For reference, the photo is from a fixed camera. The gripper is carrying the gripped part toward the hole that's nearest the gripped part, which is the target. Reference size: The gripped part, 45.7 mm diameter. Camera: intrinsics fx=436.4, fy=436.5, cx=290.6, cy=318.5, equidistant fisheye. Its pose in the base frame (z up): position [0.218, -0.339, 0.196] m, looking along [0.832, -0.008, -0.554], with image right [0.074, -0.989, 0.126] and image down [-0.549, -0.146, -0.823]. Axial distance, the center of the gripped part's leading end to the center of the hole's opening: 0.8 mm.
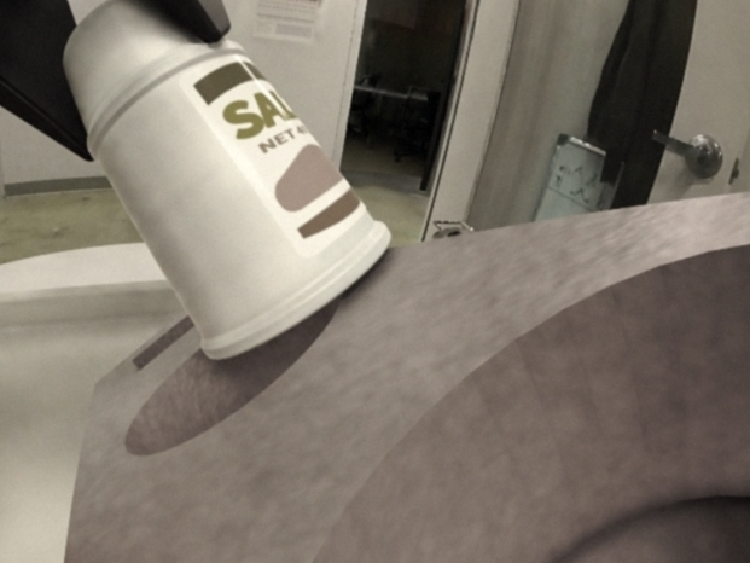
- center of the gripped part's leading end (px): (296, 291)
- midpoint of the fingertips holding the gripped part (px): (152, 97)
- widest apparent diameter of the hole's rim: 269 px
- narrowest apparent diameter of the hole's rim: 72 px
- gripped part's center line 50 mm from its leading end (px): (162, 96)
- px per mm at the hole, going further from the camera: 1.4
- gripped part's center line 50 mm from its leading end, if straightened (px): (160, 96)
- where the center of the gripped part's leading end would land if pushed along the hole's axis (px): (298, 294)
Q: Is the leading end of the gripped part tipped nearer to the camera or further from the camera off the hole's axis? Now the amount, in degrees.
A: nearer, 1°
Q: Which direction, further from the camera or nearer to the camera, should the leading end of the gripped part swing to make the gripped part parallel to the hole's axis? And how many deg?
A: further, 1°
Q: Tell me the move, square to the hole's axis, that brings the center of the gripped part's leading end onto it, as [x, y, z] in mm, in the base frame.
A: [-15.9, 11.8, -7.1]
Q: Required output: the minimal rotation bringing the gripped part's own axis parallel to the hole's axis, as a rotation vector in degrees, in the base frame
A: [0, -1, 1]
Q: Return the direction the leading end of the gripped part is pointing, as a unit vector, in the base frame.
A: [-0.19, -0.66, -0.72]
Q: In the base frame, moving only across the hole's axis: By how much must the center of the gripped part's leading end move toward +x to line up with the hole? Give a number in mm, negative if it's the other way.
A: -16
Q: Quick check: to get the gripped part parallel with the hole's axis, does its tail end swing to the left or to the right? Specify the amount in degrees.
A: left, 1°
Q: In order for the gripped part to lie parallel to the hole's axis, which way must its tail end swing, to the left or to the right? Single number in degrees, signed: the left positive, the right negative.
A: 1
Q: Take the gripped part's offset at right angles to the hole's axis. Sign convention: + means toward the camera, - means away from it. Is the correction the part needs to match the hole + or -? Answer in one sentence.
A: The correction is +.
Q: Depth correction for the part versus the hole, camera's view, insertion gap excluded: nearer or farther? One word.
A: nearer
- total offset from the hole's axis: 21 mm
